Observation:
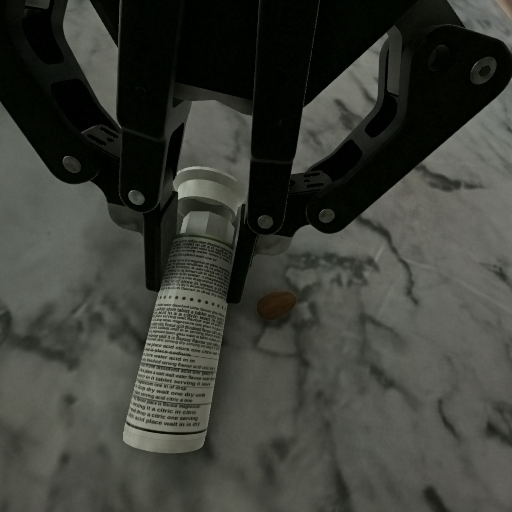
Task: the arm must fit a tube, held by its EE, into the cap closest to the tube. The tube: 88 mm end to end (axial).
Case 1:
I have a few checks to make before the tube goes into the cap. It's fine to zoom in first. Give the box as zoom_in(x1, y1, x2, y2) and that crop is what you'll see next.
zoom_in(90, 90, 400, 400)
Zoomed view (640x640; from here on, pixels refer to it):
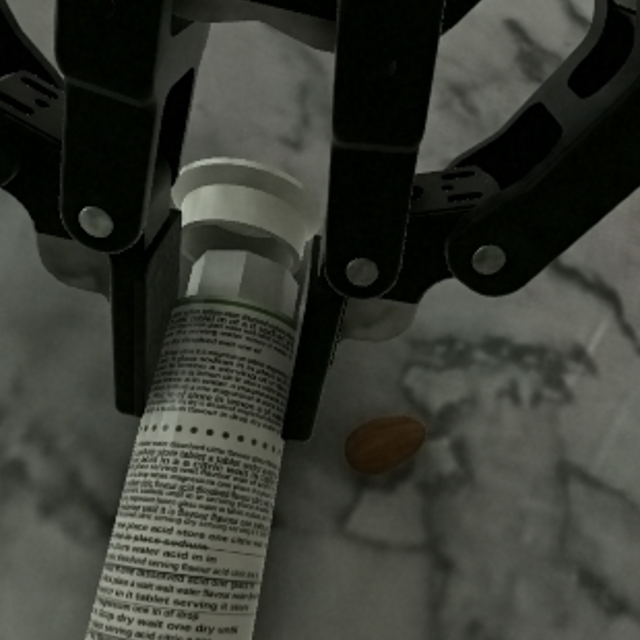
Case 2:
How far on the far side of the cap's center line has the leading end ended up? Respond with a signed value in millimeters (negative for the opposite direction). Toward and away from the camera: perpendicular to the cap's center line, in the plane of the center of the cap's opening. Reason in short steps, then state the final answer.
Leading end at (246, 275), cap at (238, 253)
Gap along the axis ≈ 4.9 mm
Pushed straight in, it lands at (250, 256)
Its miss has a component of 0.4 px away from the camera
Scale that way ≈ 1.95 px/mm
Offset = 0.4 / 1.95 = 0.2 mm
Final answer: +0.2
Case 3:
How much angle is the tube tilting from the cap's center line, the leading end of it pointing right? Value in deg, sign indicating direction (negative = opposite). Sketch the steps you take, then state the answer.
Leading end at (246, 275)
50 mm back along its center line: (199, 501)
If it were straight, that would be at (202, 502)
The difference has a component of 2.8 px left
At about 5.18 px/mm, that's 2.8 / 5.18 = 0.5 mm
Its rear end leans asin(0.5 / 50) = 1° that way, so its leading end points right
Final answer: +1
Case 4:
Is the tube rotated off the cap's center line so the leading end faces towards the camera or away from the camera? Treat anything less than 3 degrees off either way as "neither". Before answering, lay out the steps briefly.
If it were straight, the tube would be seen about 66° from end-on
It's seen about 64° from end-on
Its rear end leans 66 - 64 = 2° towards the camera, so its leading end points away from the camera
Final answer: neither
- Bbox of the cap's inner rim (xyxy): [183, 223, 293, 278]
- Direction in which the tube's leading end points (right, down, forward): [0.13, -0.93, 0.35]
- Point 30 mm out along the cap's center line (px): (212, 379)
